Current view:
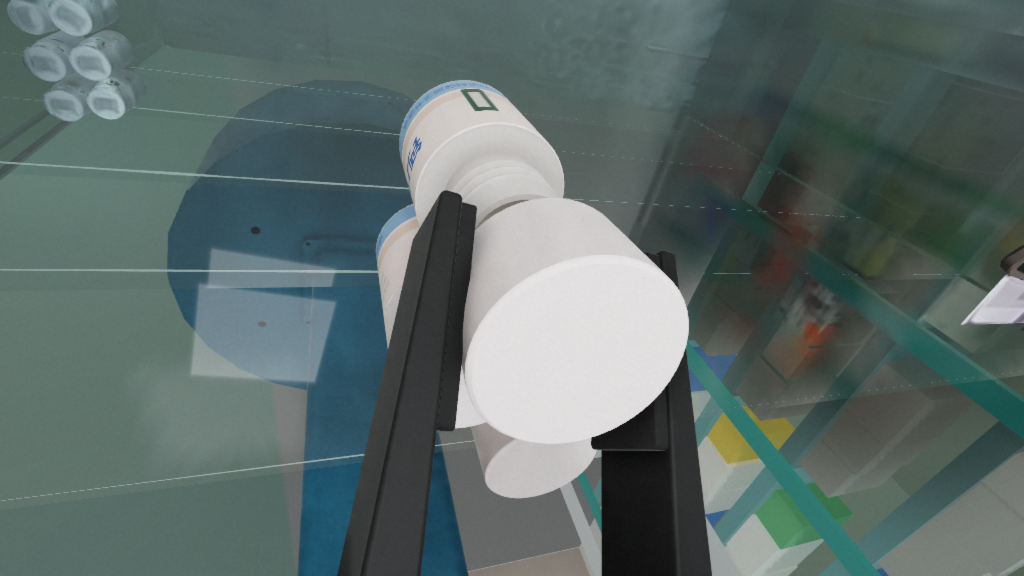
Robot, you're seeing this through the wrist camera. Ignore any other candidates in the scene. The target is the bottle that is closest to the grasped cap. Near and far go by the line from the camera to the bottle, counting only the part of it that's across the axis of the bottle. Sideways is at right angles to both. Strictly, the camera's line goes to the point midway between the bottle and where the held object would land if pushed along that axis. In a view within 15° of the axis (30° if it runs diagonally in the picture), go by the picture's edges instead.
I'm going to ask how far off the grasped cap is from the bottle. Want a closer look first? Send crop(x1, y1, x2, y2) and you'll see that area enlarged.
crop(390, 170, 660, 440)
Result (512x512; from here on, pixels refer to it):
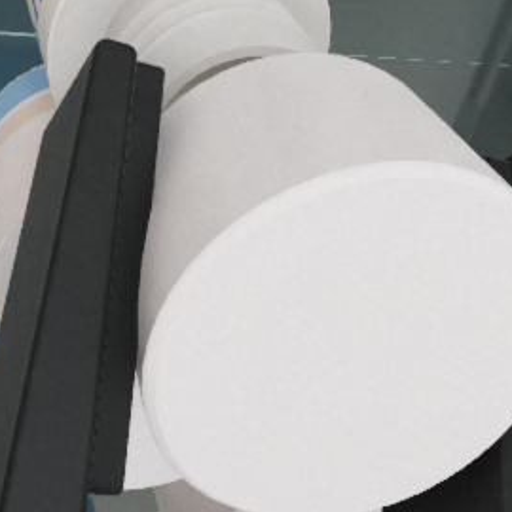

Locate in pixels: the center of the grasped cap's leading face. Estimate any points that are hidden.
[284, 220]

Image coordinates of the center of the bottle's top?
[244, 145]

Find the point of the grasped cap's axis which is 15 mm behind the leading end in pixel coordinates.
[325, 294]

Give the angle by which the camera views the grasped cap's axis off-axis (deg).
35

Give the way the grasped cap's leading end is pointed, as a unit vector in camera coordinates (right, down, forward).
[-0.23, -0.50, 0.84]

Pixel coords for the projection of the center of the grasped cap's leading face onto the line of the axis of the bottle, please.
[269, 191]

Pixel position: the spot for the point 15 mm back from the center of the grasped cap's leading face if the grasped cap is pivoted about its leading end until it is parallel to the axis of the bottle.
[332, 307]

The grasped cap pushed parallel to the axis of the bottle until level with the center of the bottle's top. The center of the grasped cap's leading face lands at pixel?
[259, 174]

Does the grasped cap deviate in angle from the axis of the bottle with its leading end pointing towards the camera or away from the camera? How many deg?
8° away

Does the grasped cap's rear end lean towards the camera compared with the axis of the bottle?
Yes

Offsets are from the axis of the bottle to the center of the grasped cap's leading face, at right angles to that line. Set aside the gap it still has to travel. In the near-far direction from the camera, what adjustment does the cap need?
Move it nearer the camera.

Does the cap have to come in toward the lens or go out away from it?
in
